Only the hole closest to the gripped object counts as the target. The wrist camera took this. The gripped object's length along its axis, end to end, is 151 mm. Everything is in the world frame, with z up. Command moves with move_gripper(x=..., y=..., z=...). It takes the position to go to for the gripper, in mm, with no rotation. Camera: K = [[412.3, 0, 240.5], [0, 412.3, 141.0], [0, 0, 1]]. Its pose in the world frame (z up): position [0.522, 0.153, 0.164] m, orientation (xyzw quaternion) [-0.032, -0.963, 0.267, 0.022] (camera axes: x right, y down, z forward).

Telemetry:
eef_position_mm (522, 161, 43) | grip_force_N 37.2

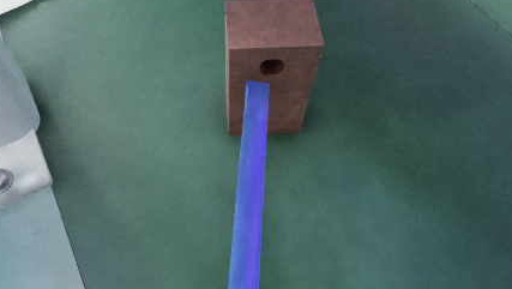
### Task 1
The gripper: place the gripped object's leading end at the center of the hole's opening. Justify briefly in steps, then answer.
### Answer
Now at (522, 161, 43)
Move by (-6, -7, 0)
x: 522 - 6 = 516
y: 161 - 7 = 154
z: 43 + 0 = 43
Answer: move_gripper(x=516, y=154, z=43)
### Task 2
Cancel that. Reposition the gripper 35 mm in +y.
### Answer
move_gripper(x=522, y=196, z=43)
